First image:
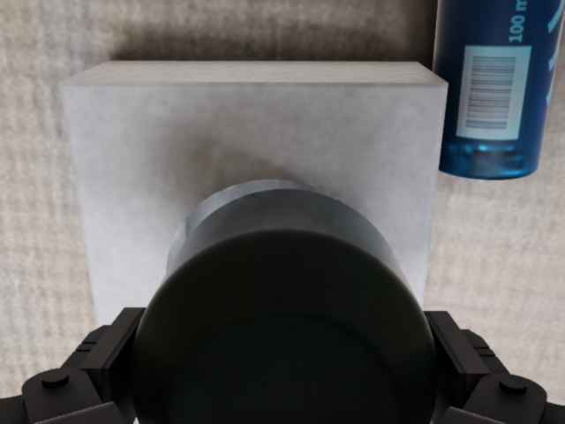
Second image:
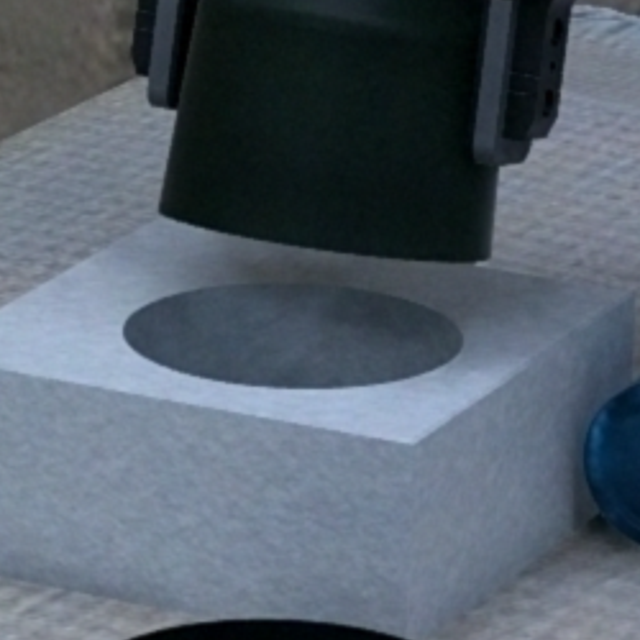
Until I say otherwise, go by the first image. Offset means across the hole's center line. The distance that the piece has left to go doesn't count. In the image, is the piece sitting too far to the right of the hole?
Yes
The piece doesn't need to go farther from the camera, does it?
Yes, it does.
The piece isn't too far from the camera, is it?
No, it isn't.
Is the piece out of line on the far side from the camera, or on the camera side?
On the camera side, 4.3 mm.
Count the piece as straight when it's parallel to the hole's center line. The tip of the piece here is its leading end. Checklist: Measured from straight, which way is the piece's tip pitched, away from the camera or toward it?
The tip is pitched 12.9° away from the camera.
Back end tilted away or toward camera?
toward
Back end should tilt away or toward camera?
away
